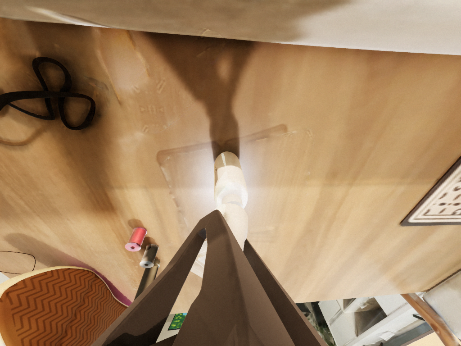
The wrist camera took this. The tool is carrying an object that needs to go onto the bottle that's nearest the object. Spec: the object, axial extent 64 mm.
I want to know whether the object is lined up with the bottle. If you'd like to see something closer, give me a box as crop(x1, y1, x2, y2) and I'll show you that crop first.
crop(190, 160, 290, 260)
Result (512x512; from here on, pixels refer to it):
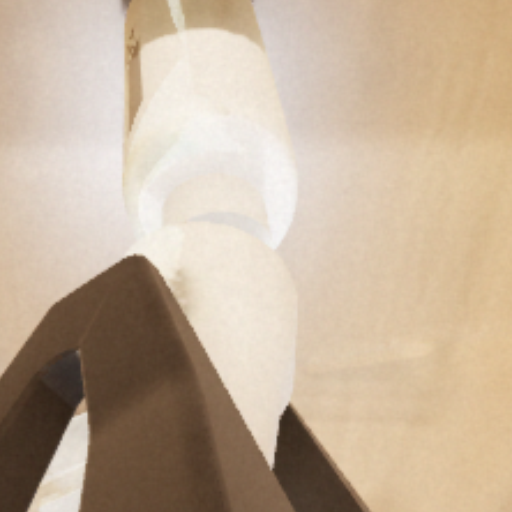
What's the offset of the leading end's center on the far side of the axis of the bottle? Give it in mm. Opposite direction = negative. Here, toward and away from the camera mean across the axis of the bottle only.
-2
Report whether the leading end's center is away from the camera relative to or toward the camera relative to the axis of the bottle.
Toward
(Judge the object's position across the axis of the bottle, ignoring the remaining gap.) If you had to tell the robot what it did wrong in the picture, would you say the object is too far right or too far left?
I'd say it's too far left.
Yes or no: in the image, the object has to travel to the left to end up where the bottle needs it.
No
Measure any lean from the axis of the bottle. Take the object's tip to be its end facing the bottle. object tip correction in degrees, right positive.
-9.8
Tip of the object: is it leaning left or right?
Right.
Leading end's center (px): (205, 291)
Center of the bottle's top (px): (218, 253)
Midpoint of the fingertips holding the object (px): (170, 347)
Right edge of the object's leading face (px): (298, 291)
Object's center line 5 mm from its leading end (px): (201, 320)
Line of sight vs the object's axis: 44.5°
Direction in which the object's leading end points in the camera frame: [0.10, -0.48, 0.87]
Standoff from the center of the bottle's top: 9 mm
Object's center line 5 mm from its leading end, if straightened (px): (209, 322)
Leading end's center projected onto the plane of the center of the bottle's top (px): (200, 244)
